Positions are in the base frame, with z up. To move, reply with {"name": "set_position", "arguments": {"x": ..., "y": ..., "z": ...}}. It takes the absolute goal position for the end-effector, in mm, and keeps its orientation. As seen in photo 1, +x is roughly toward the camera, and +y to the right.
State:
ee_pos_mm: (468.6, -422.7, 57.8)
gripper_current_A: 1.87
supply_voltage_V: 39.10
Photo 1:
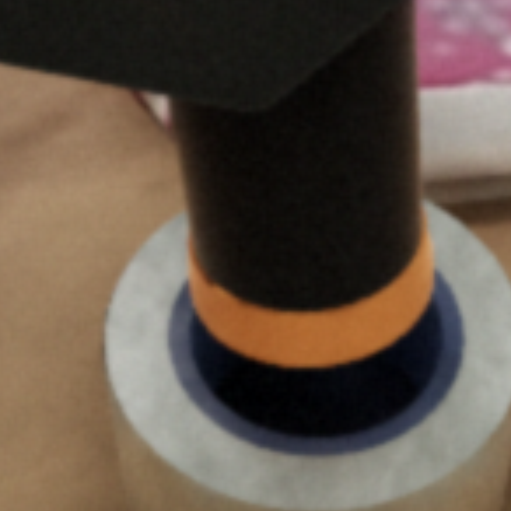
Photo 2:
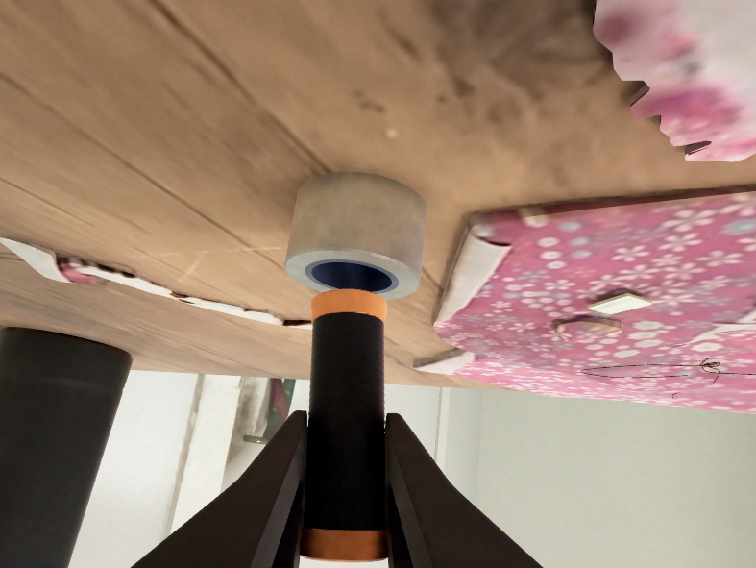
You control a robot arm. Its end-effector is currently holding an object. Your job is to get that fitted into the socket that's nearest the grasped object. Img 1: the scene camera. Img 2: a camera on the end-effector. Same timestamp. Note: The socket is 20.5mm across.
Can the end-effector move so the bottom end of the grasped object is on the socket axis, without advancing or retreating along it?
{"name": "set_position", "arguments": {"x": 468.8, "y": -422.4, "z": 57.8}}
